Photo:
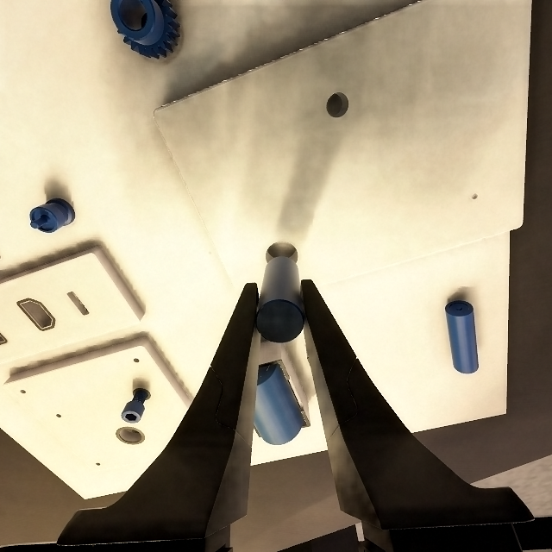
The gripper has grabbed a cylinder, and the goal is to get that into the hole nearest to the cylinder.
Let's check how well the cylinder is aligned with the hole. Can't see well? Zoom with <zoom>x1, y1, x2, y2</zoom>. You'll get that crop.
<zoom>190, 230, 360, 400</zoom>
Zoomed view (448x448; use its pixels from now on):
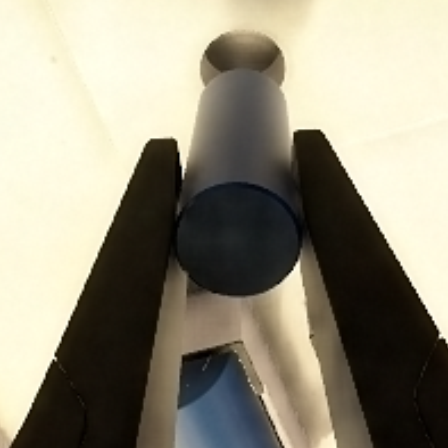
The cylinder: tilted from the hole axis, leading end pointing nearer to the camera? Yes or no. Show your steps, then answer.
If it were straight, the cylinder would be seen about 28° from end-on
It's seen about 19° from end-on
Its back end leans 28 - 19 = 9° nearer to the camera, so its leading end points further from the camera
So: no
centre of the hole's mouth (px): (242, 69)
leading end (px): (242, 110)
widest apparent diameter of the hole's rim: 85 px
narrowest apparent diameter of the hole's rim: 76 px
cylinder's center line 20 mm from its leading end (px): (240, 153)
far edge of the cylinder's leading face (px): (244, 152)
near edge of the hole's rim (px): (241, 29)
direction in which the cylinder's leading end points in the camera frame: [0.03, -0.34, 0.94]
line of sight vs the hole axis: 25°
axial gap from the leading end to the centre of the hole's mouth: 17.6 mm
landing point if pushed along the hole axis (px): (241, 68)
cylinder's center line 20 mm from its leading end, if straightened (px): (244, 170)
